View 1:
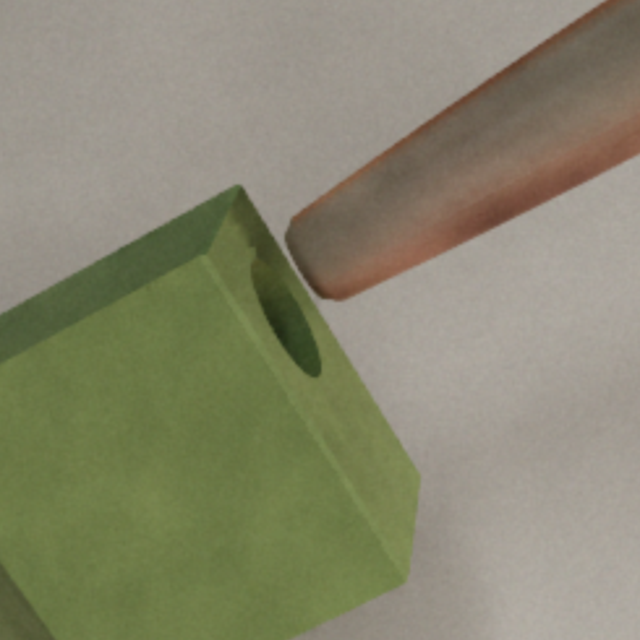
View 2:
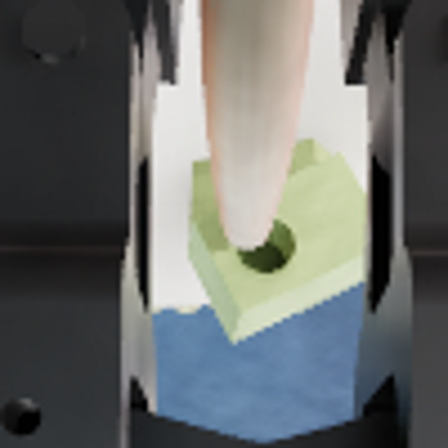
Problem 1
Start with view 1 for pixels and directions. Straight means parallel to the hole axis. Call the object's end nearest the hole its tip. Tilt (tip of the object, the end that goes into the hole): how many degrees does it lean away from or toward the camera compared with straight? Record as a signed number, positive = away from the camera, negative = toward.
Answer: -3.5°

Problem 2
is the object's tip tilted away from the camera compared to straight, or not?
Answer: no

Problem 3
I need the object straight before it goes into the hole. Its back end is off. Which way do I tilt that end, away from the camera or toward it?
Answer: Toward the camera.

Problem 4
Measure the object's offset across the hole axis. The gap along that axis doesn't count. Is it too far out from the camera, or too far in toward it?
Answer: Too far out from the camera, 3.3 mm.

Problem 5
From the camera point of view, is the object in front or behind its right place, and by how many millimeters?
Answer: Behind, 3.3 mm

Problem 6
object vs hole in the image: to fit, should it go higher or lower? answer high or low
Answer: low

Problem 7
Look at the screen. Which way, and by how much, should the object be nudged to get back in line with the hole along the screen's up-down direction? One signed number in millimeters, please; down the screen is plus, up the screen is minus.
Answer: +3.5 mm

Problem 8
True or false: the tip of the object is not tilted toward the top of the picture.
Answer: True

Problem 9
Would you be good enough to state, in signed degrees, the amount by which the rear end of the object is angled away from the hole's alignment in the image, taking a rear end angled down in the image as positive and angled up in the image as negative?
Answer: -2.3°
